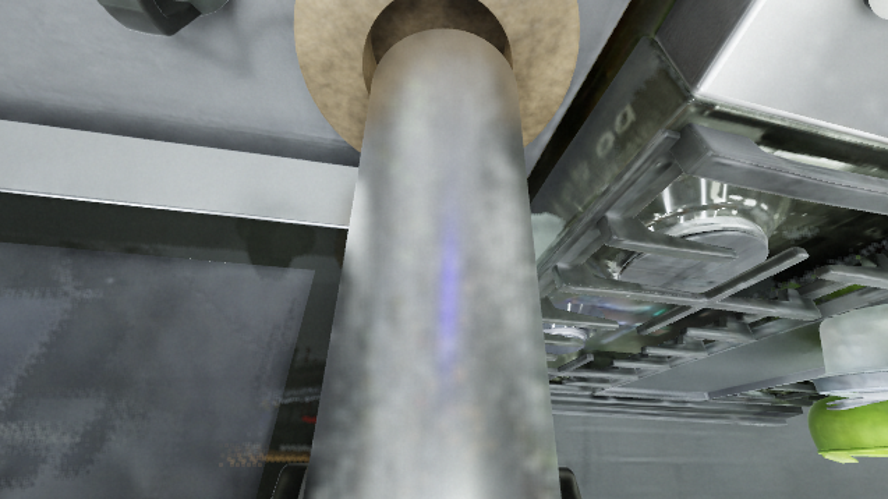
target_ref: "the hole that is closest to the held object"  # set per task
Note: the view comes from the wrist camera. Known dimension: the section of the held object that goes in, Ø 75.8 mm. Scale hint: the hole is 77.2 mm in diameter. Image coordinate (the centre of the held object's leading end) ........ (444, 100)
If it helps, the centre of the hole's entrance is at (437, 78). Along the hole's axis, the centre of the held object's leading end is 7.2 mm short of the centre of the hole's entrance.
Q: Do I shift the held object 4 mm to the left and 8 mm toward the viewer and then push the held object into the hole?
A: Not yet. Swing the held object's back end 9° toward the viewer, pivoting on its leading end. Then make that move, and push it straight in.

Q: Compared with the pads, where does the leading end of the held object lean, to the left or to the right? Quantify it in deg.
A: 0°

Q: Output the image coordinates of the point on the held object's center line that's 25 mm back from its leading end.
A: (443, 136)

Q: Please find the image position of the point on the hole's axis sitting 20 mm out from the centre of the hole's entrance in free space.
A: (436, 100)

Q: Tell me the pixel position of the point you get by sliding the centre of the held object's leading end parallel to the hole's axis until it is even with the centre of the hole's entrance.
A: (444, 93)

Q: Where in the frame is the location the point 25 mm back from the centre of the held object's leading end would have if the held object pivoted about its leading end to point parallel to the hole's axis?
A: (444, 130)

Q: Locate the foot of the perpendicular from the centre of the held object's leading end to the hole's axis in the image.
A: (437, 85)

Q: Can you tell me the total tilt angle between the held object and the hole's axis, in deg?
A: 9
